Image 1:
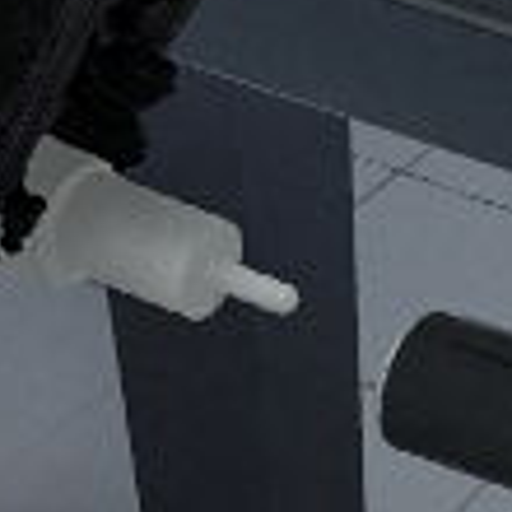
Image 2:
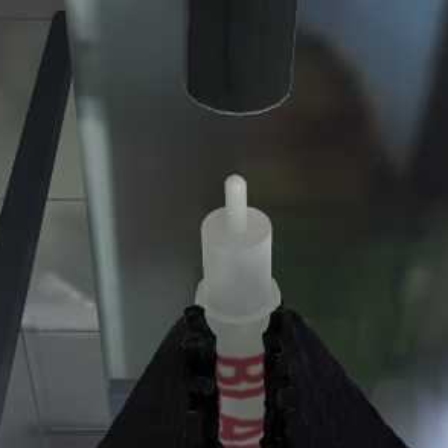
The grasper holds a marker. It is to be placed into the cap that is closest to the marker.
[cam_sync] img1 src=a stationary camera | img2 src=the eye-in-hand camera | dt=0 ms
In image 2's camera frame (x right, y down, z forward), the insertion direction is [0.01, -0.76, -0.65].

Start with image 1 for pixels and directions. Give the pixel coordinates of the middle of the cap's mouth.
(414, 377)

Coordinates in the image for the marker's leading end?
(296, 304)

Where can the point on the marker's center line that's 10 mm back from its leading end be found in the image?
(167, 252)

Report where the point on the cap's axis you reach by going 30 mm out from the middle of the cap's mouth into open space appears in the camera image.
(51, 246)

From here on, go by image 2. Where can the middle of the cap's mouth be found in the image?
(237, 85)

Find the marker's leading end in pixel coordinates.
(235, 176)

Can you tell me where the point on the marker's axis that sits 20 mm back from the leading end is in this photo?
(238, 317)

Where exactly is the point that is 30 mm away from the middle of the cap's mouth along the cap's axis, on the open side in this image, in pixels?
(227, 290)

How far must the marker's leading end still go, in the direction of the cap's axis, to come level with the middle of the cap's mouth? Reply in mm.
9.3 mm

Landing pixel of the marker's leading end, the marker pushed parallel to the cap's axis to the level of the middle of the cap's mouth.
(239, 102)

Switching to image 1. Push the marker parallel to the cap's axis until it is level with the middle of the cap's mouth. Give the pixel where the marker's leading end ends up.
(413, 346)

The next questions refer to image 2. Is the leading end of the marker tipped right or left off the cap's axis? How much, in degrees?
3° left

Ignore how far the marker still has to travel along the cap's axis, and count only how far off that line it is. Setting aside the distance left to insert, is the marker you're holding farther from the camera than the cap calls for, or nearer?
Nearer

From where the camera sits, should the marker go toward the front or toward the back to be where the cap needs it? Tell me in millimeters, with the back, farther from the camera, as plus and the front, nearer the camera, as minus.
+2.7 mm

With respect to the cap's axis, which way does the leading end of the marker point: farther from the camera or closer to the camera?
Farther

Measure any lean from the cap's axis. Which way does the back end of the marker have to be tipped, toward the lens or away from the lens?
Away from the lens

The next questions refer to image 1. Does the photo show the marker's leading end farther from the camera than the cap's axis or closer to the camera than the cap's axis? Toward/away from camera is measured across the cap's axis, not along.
Closer

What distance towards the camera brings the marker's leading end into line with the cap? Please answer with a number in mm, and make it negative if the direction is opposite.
-1.8
